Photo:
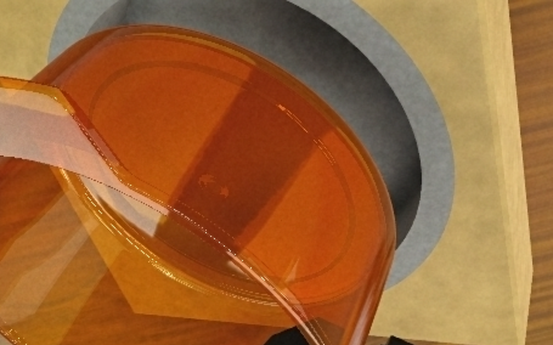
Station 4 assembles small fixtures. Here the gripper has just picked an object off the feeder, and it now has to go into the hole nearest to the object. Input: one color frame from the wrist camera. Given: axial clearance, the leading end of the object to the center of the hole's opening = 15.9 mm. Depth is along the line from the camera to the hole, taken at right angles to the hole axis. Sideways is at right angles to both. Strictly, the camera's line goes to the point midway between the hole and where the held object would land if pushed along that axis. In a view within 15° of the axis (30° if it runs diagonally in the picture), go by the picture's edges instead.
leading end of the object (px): [215, 185]
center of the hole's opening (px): [235, 158]
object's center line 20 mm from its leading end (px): [169, 253]
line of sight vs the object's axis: 53.2°
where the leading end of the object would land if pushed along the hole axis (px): [243, 142]
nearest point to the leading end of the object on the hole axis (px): [207, 201]
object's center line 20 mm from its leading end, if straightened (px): [173, 249]
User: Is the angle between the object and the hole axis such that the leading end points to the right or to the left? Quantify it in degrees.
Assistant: 0.2° right
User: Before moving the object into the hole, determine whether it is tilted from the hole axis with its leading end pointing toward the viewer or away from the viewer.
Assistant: toward
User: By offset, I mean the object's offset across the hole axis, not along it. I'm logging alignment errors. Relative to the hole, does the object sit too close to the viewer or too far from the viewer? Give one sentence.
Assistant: It sits too close to the viewer.
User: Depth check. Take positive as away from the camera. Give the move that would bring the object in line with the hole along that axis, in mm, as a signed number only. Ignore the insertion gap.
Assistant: +5.8
